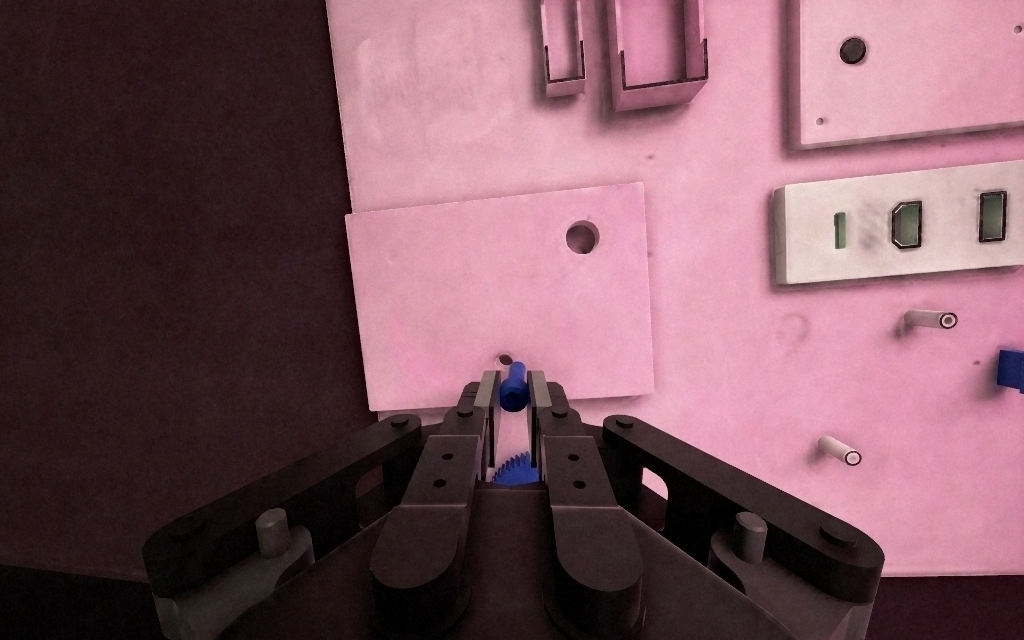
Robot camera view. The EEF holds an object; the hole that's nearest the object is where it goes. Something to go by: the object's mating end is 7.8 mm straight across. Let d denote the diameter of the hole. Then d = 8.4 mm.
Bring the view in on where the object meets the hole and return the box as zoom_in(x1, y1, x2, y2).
zoom_in(470, 320, 570, 420)
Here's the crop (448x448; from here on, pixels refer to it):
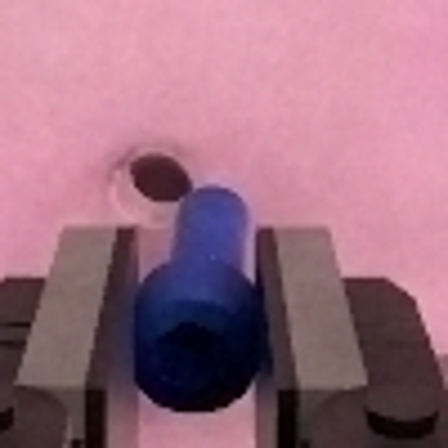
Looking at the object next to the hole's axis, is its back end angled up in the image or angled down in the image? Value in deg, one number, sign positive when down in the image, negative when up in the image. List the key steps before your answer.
Leading end at (213, 216)
20 mm back along its center line: (197, 317)
If it were straight, that would be at (199, 266)
The difference has a component of 53.4 px down in the image
At about 10.49 px/mm, that's 53.4 / 10.49 = 5.1 mm
Its back end leans asin(5.1 / 20) = 15° that way, so its leading end points up in the image
Final answer: 15
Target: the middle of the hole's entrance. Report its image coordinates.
(154, 191)
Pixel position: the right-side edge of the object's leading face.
(250, 217)
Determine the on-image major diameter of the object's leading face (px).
74 px
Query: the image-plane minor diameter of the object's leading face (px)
65 px
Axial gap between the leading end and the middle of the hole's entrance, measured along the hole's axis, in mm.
Hard to tell from nearly end-on: probably 1 to 21 mm. A side view would help.
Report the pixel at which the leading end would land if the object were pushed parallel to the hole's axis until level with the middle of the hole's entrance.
(221, 186)
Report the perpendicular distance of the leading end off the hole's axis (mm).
7.8 mm
